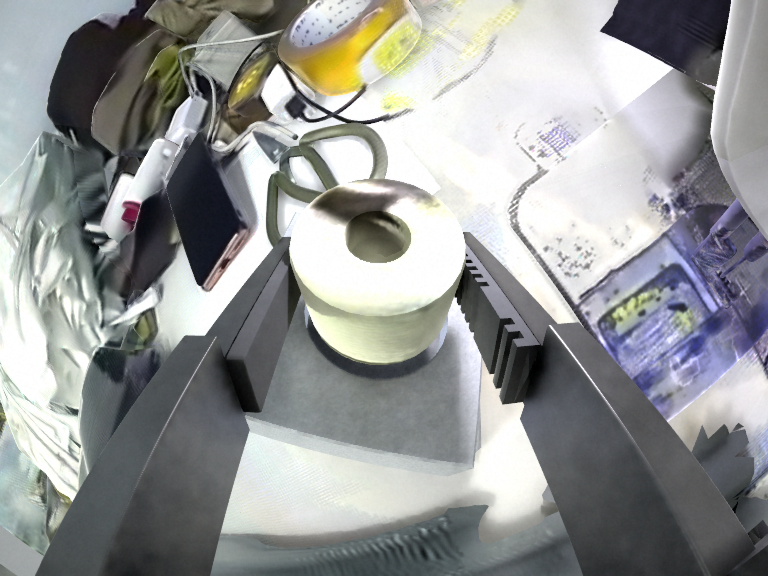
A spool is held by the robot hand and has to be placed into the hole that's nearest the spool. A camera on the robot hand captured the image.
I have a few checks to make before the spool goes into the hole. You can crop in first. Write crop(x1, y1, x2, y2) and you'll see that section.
crop(220, 170, 460, 410)
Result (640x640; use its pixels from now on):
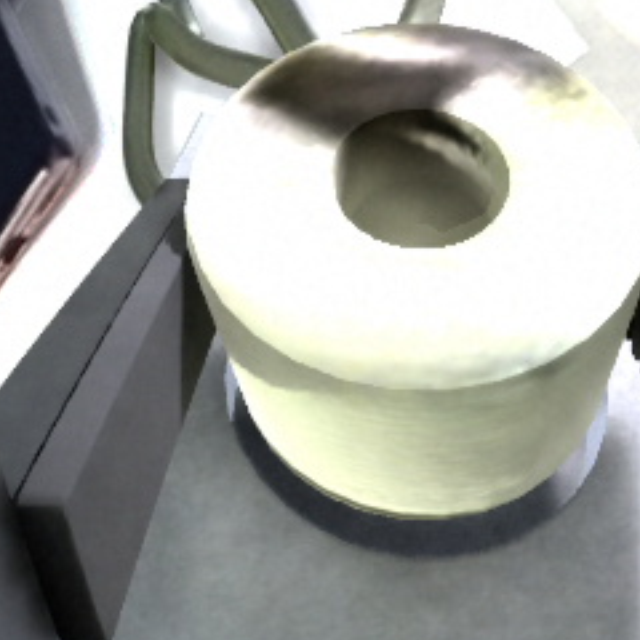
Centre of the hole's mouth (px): x=419, y=373
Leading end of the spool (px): x=423, y=346
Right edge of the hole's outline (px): x=610, y=406
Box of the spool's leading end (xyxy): [241, 200, 603, 523]
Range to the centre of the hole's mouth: 11.0 cm
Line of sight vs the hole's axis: 32 deg
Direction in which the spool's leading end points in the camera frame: [-0.01, 0.53, 0.85]
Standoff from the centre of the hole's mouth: 5.5 mm
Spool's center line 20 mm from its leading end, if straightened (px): x=443, y=232
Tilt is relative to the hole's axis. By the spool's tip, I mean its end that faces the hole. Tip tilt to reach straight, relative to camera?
4° toward the camera.
